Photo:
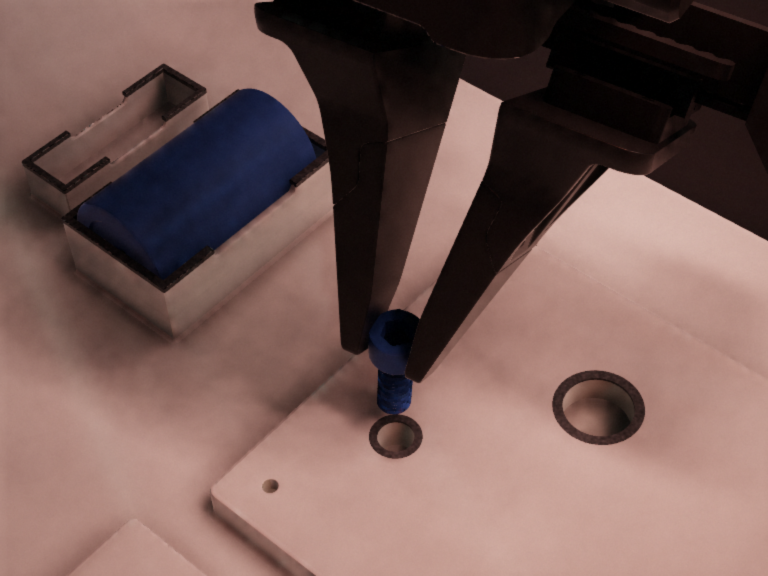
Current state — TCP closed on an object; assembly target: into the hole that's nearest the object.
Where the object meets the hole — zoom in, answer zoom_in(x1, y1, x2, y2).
zoom_in(320, 290, 490, 460)
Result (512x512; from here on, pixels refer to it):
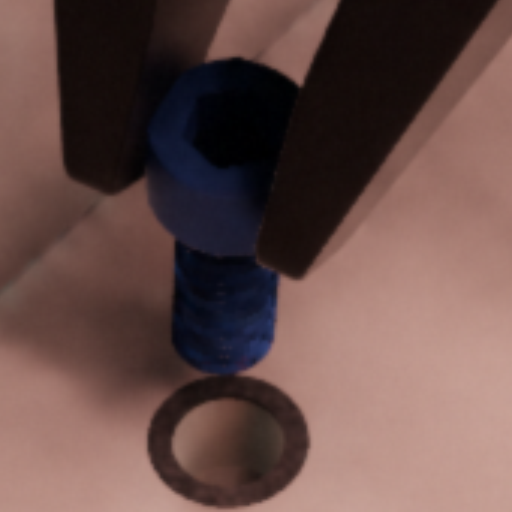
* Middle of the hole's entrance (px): x=228, y=440
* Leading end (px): x=223, y=332
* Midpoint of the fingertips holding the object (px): x=222, y=222
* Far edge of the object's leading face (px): x=222, y=289
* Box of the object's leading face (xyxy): [171, 289, 274, 376]
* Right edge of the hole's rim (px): x=284, y=438
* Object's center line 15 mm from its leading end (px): x=228, y=223
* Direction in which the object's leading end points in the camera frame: [-0.02, 0.62, 0.79]
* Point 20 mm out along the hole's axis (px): x=223, y=286
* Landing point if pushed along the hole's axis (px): x=224, y=363
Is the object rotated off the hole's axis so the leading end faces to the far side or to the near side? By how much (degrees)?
3° to the far side
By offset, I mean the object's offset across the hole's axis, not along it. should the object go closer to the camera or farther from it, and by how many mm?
closer to the camera, 7.4 mm
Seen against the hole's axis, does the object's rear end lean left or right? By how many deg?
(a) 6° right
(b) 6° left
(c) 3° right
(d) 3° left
c
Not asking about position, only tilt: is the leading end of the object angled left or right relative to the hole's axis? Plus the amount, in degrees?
3° left
